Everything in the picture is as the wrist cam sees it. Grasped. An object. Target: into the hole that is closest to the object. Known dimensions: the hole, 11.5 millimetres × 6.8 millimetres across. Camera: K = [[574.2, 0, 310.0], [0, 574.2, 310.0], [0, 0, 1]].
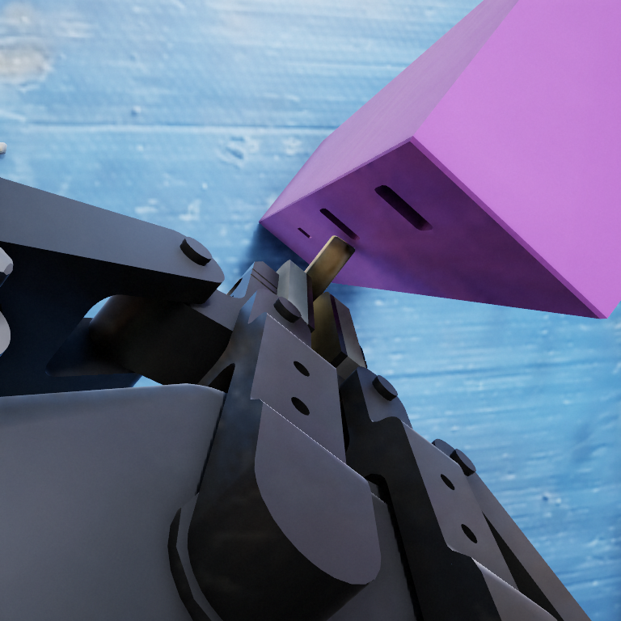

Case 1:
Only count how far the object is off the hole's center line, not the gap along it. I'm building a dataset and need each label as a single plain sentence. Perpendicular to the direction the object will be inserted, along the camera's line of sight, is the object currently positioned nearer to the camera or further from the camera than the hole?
It is positioned further from the camera.
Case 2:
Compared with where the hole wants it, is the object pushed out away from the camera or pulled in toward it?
Pushed out
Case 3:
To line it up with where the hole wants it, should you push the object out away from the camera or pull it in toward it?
Pull in
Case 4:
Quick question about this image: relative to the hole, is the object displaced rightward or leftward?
It's displaced rightward.
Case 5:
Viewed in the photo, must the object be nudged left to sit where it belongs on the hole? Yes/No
Yes
